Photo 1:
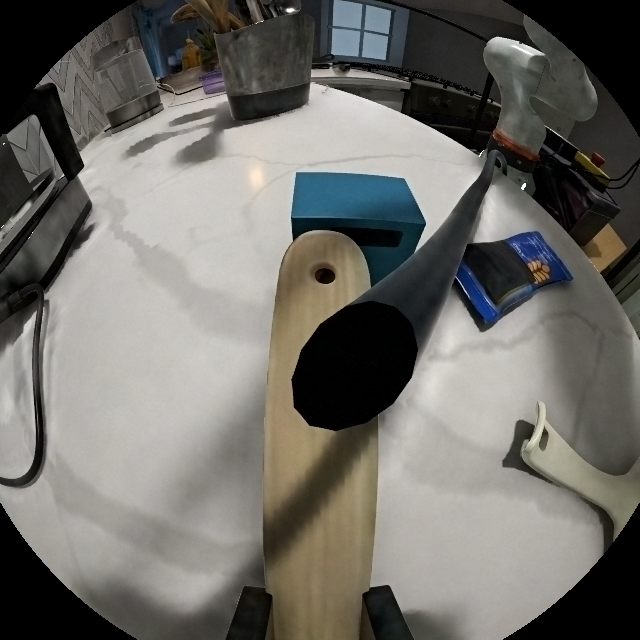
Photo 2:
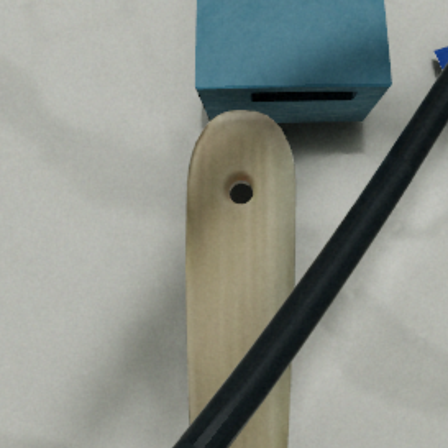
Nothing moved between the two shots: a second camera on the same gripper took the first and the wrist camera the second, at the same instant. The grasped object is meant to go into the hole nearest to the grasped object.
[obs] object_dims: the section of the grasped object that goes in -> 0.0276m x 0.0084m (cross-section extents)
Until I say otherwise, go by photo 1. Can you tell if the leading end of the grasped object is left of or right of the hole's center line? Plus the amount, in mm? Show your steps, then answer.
Leading end at (325, 236), hole at (366, 237)
Gap along the axis ≈ 5.1 mm
Pushed straight in, it lands at (325, 227)
Its miss has a component of 39.5 px left
Scale that way ≈ 2.66 px/mm
Offset = 39.5 / 2.66 = 14.8 mm
Final answer: left, 14.8 mm
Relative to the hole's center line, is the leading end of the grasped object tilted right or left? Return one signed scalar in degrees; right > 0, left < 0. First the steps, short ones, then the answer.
Leading end at (325, 236)
50 mm back along its center line: (320, 378)
If it were straight, that would be at (330, 377)
The difference has a component of 11.1 px left
At about 3.96 px/mm, that's 11.1 / 3.96 = 2.8 mm
Its back end leans asin(2.8 / 50) = 3° that way, so its leading end points right
Final answer: 3
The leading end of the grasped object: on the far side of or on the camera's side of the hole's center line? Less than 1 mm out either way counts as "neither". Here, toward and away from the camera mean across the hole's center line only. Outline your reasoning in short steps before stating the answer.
Photo 1: leading end at (325, 236), hole at (366, 237)
Photo 2: leading end at (243, 112), hole at (303, 96)
Let g be the gap along the axis, d the offset away from photo 1's camera, and s the offset to the right in photo 1
s ≈ -14.9 mm
In photo 1 it looks -3.0 mm out along the axis: 0.68 g + 0.72 d + 0.08 s = -3.0
In photo 2 it looks 3.4 mm out along the axis: 0.96 g + 0.27 d - 0.03 s = 3.4
Solving: g = 5.2 mm, d = -7.4 mm
Final answer: camera's side
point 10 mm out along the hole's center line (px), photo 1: (369, 256)
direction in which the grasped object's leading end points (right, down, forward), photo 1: [0.04, -0.88, 0.47]
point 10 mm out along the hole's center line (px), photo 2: (304, 132)
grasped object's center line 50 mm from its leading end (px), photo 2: (237, 306)
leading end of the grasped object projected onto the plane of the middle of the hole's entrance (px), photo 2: (243, 93)
